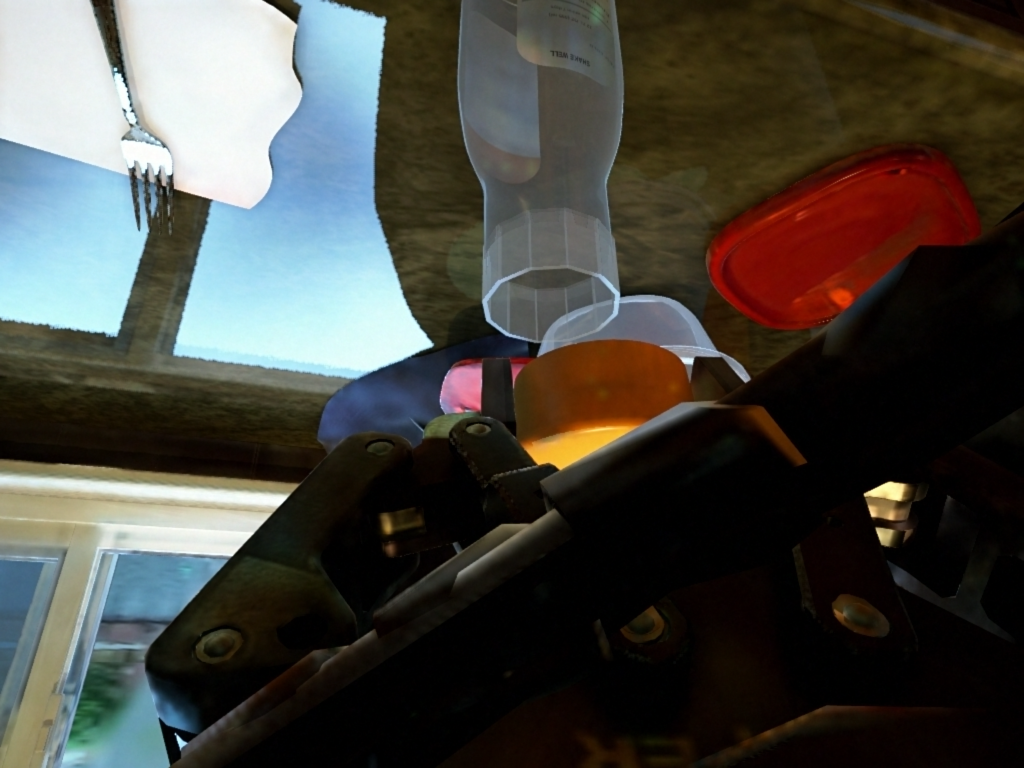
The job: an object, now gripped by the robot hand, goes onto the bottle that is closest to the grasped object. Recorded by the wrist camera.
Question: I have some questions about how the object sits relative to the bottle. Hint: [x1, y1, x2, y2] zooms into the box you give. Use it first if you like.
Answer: [360, 130, 750, 520]
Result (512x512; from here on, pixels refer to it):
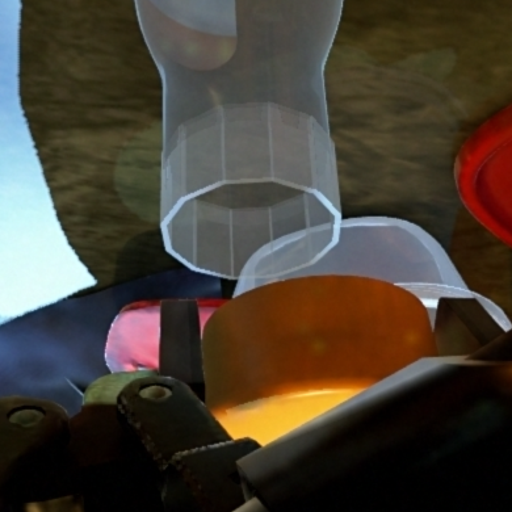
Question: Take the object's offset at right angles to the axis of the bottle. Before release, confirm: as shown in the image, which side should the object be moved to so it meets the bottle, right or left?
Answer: Left
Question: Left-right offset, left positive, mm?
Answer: -11.9 mm
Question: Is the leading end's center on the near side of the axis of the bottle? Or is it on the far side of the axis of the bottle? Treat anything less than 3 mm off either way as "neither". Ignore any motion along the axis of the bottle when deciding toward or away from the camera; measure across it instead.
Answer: Near side
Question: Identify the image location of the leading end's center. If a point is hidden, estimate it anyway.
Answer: [314, 332]
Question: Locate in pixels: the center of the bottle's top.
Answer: [251, 232]
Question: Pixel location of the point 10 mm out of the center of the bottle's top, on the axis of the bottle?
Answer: [253, 270]
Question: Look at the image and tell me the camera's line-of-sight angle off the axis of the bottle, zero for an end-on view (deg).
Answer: 56.0
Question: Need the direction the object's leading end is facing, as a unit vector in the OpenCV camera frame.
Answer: [-0.03, -0.89, 0.45]
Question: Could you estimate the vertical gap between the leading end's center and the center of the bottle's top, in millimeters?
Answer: 29.6
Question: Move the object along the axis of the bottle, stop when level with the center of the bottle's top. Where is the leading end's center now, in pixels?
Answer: [304, 210]
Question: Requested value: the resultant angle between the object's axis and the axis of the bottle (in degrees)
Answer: 1.1
